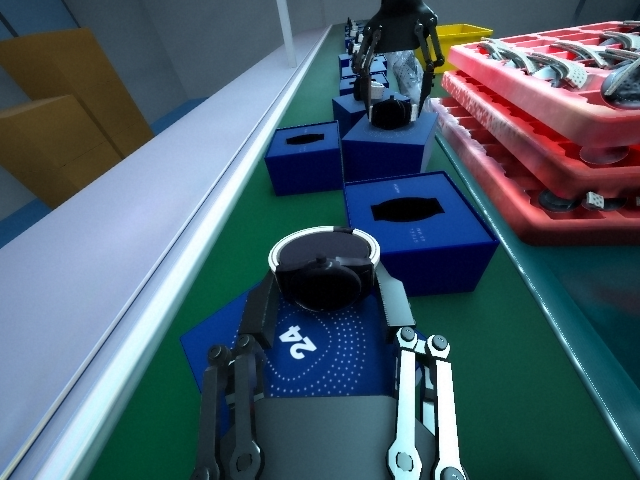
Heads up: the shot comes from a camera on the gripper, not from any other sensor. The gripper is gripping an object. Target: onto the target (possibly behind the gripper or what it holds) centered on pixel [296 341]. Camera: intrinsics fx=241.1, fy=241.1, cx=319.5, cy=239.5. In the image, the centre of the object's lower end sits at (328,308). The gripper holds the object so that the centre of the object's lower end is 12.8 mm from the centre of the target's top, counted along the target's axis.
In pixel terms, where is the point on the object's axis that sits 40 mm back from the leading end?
(322,266)

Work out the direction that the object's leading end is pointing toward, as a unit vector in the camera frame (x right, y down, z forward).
[0.11, 0.78, 0.62]

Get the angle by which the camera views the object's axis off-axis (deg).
36°

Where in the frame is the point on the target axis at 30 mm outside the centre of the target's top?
(285,320)

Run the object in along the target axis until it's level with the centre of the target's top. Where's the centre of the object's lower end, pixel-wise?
(330,317)

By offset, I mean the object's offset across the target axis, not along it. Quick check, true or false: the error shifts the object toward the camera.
False

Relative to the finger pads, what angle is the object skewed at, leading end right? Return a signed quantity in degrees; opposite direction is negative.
0

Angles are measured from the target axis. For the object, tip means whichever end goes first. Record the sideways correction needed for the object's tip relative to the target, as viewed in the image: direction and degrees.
Right, 4°

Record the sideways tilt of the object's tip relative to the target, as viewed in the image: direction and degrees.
Left, 4°

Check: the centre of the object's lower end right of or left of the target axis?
right

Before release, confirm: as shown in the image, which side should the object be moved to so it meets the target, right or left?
Left

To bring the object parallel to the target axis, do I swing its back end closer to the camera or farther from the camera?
closer
